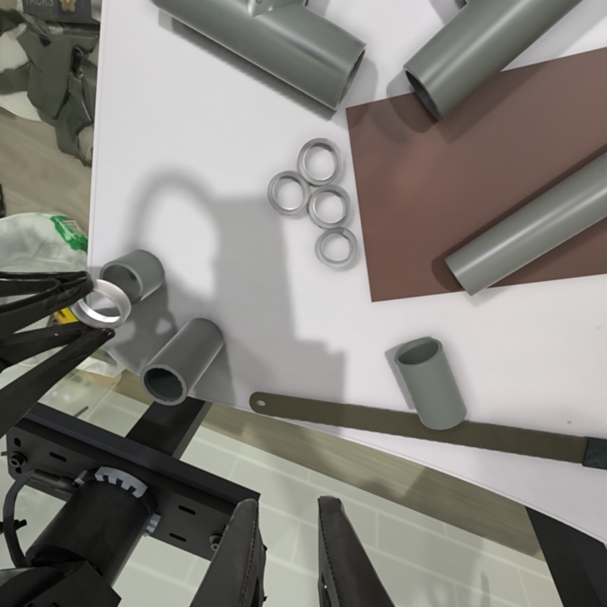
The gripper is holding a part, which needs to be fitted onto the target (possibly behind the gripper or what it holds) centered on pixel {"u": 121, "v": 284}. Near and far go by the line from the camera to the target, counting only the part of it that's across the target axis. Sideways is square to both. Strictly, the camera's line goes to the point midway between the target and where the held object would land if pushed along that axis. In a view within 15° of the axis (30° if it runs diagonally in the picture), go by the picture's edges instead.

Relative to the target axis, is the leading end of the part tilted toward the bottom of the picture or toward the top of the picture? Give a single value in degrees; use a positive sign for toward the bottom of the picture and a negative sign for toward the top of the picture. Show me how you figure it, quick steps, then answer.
Leading end at [104, 300]
10 mm back along its center line: [94, 313]
If it were straight, that would be at [91, 309]
The difference has a component of 5.6 px toward the bottom of the picture
At about 2.19 px/mm, that's 5.6 / 2.19 = 2.6 mm
Its rear end leans asin(2.6 / 10) = 15° that way, so its leading end points toward the top of the picture
=> -15
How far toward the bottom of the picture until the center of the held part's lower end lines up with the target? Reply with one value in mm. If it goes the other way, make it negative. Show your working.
Leading end at [104, 300], target at [121, 284]
Gap along the axis ≈ 17.4 mm
Pushed straight on, it lands at [125, 287]
Its miss has a component of 4.9 px toward the bottom of the picture
Scale that way ≈ 1.94 px/mm
Offset = 4.9 / 1.94 = 2.5 mm
=> -2.5
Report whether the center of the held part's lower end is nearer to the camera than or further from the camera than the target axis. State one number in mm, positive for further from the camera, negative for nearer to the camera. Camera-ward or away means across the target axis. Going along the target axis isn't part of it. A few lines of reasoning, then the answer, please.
Leading end at [104, 300], target at [121, 284]
Gap along the axis ≈ 17.4 mm
Pushed straight on, it lands at [125, 287]
Its miss has a component of 1.6 px nearer to the camera
Scale that way ≈ 1.46 px/mm
Offset = 1.6 / 1.46 = 1.1 mm
=> -1.1
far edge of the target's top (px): [105, 294]
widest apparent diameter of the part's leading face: 57 px
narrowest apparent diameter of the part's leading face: 36 px
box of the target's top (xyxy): [98, 261, 143, 305]
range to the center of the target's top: 22.6 cm
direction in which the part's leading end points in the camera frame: [0.06, -0.62, 0.78]
